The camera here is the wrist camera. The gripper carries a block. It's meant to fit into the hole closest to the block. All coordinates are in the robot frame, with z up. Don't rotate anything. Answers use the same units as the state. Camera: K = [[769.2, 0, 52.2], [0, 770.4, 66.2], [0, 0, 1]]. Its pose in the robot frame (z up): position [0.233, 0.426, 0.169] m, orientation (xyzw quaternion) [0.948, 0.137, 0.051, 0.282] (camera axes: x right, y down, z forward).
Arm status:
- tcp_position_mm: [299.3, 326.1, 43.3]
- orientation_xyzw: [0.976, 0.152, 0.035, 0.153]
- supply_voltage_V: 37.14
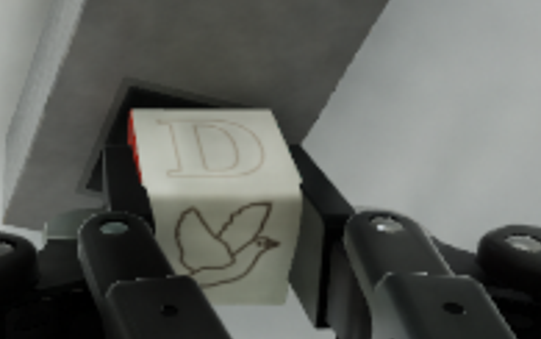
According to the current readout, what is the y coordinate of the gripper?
326.1
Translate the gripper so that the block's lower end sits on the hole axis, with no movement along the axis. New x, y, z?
[294.4, 325.4, 43.3]
